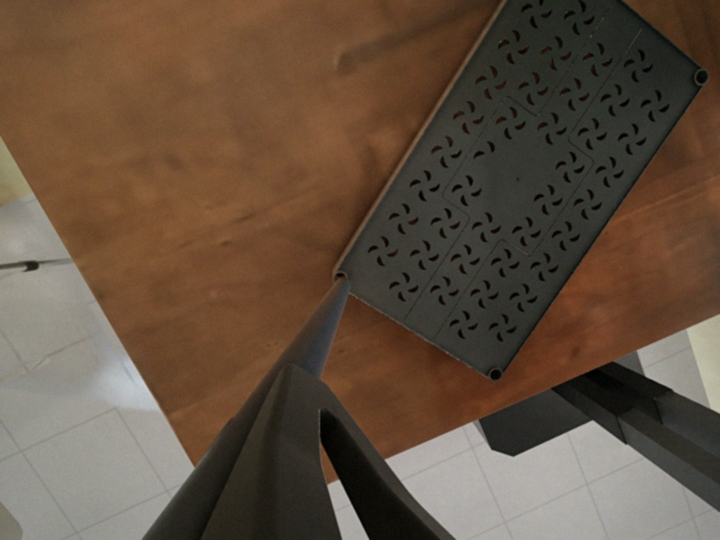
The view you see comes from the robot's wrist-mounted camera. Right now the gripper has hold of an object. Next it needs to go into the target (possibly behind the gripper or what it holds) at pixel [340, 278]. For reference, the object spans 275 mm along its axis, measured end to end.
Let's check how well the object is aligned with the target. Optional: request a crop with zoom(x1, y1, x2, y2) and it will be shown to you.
zoom(300, 240, 400, 340)
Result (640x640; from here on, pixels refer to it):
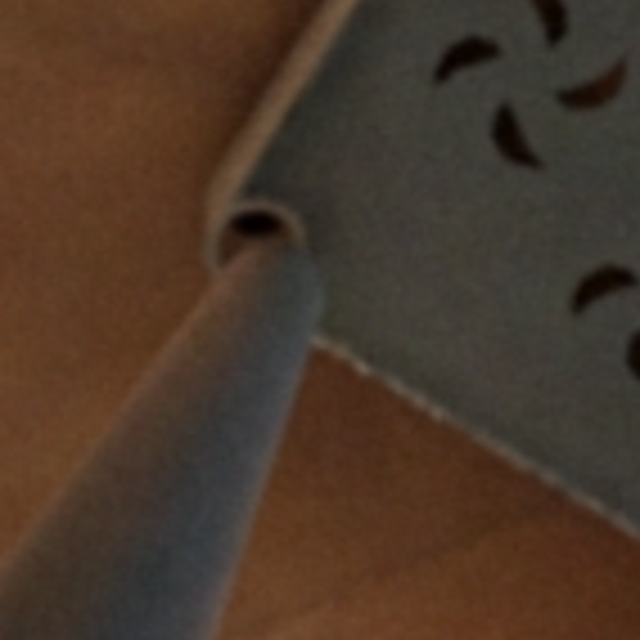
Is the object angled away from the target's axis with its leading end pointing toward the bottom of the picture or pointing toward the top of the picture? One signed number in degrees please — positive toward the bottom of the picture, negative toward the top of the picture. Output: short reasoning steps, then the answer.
Leading end at (279, 280)
50 mm back along its center line: (251, 332)
If it were straight, that would be at (281, 341)
The difference has a component of 8.7 px toward the top of the picture
At about 7.36 px/mm, that's 8.7 / 7.36 = 1.2 mm
Its rear end leans asin(1.2 / 50) = 1° that way, so its leading end points toward the bottom of the picture
Final answer: 1
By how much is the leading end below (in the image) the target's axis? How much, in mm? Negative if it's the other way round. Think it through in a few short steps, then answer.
Leading end at (279, 280), target at (255, 249)
Gap along the axis ≈ 8.0 mm
Pushed straight in, it lands at (279, 272)
Its miss has a component of 23.4 px toward the bottom of the picture
Scale that way ≈ 6.04 px/mm
Offset = 23.4 / 6.04 = 3.9 mm
Final answer: 3.9
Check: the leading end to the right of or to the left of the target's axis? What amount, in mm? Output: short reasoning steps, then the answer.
Leading end at (279, 280), target at (255, 249)
Gap along the axis ≈ 8.0 mm
Pushed straight in, it lands at (279, 272)
Its miss has a component of 23.5 px right
Scale that way ≈ 6.16 px/mm
Offset = 23.5 / 6.16 = 3.8 mm
Final answer: right, 3.8 mm
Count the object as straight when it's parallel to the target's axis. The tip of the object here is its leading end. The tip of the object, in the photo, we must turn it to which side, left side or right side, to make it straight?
left
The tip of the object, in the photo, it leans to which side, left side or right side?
right
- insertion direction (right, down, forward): [-0.06, -0.12, 0.99]
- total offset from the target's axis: 5.4 mm
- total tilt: 5°
